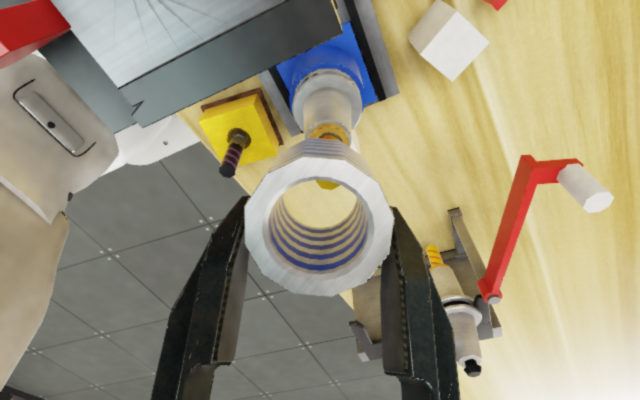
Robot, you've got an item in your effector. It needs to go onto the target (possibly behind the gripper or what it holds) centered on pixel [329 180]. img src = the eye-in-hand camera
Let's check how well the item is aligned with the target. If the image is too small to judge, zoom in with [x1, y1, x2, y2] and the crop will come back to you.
[210, 80, 400, 270]
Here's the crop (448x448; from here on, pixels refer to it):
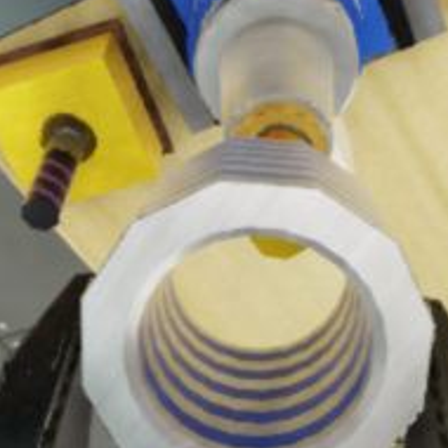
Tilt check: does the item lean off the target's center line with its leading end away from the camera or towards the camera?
Away
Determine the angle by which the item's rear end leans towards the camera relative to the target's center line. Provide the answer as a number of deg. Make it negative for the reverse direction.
21
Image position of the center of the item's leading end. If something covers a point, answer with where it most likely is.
(259, 264)
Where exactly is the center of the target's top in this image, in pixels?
(281, 235)
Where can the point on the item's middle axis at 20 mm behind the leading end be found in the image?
(257, 298)
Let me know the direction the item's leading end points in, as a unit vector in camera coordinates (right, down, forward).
[0.01, -0.30, 0.96]
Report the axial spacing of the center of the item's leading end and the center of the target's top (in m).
0.0094
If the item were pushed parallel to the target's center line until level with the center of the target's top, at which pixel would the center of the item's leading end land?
(259, 234)
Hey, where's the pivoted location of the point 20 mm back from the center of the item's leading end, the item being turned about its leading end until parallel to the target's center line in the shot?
(258, 338)
